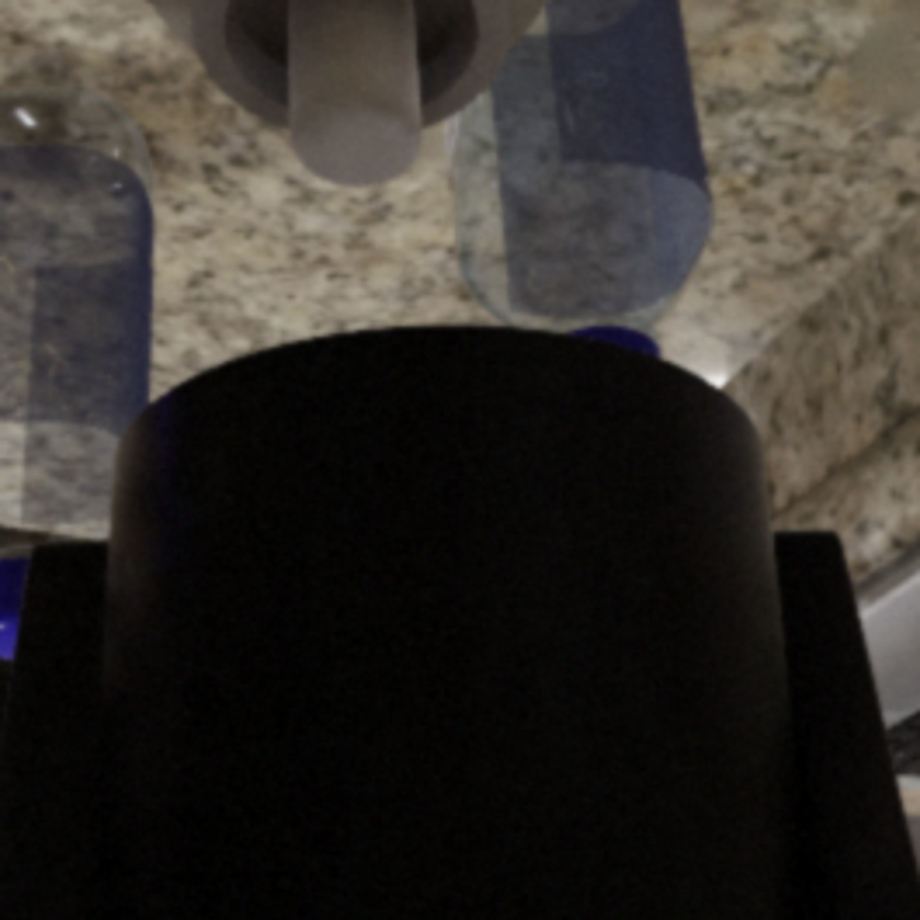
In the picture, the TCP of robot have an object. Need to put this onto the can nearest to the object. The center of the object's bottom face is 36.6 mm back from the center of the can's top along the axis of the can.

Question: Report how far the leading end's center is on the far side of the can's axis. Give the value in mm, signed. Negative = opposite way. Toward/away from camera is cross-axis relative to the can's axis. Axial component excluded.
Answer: -3.1
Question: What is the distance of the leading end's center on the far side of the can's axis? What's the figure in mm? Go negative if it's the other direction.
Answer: -3.1
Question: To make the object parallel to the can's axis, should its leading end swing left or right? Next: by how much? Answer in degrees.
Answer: left, 2°
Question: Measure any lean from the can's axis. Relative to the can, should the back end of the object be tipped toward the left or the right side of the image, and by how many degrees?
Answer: Toward the right side, 2 degrees
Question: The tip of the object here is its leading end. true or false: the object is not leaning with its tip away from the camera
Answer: true
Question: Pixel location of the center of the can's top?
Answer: (357, 152)
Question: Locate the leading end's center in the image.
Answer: (443, 483)
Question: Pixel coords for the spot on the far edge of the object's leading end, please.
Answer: (444, 598)
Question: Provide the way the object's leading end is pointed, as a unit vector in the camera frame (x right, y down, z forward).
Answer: [-0.05, -0.93, 0.37]
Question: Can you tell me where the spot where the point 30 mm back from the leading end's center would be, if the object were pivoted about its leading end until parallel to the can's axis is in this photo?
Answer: (466, 845)
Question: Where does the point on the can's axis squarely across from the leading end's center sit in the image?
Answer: (372, 505)
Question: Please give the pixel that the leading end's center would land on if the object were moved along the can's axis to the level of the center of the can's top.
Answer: (420, 127)
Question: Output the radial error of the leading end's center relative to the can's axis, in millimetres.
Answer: 6.6 mm
